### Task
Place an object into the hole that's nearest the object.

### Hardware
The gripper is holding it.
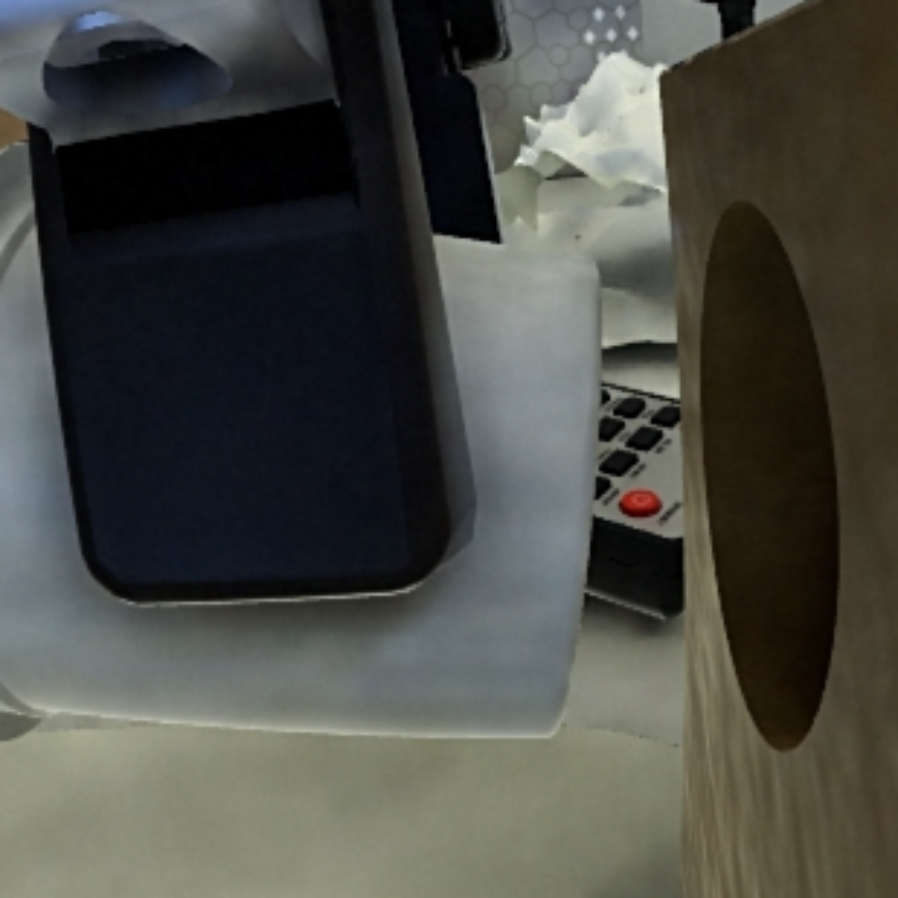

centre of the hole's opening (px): (754, 476)
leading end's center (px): (578, 498)
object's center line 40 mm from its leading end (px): (85, 449)
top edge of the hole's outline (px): (724, 210)
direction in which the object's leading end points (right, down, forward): [0.99, 0.07, -0.14]
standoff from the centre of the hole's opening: 14 mm
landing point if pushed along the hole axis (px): (754, 482)
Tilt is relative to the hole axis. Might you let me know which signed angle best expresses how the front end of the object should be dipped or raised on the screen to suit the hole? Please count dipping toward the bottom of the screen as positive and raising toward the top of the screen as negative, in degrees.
-9.0°
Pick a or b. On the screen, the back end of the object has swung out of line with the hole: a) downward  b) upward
b
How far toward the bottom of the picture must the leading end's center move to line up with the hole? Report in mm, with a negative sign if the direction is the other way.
0
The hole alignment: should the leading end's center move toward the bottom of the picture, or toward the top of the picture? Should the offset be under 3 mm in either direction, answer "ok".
ok
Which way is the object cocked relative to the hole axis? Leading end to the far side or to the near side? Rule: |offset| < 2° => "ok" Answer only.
ok
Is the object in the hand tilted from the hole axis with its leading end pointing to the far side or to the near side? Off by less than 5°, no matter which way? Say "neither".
neither
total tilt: 9.0°
